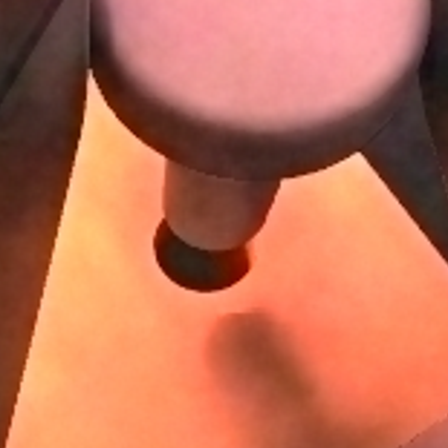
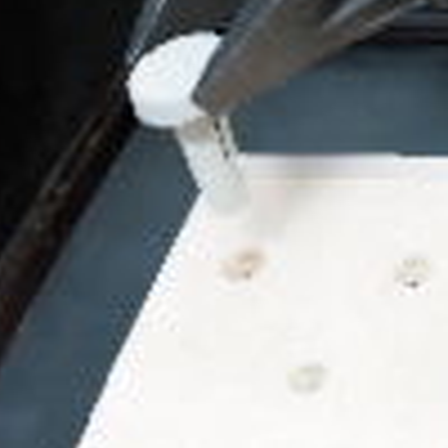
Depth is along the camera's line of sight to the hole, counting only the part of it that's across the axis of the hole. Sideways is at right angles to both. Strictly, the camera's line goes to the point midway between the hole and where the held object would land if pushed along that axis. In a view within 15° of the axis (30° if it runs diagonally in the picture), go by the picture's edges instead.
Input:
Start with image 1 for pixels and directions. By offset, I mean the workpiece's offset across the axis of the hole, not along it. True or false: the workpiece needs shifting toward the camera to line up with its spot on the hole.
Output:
False
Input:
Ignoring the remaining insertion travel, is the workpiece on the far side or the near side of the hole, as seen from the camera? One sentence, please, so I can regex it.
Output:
It is on the near side.
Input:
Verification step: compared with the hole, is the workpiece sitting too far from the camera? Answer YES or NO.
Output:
NO
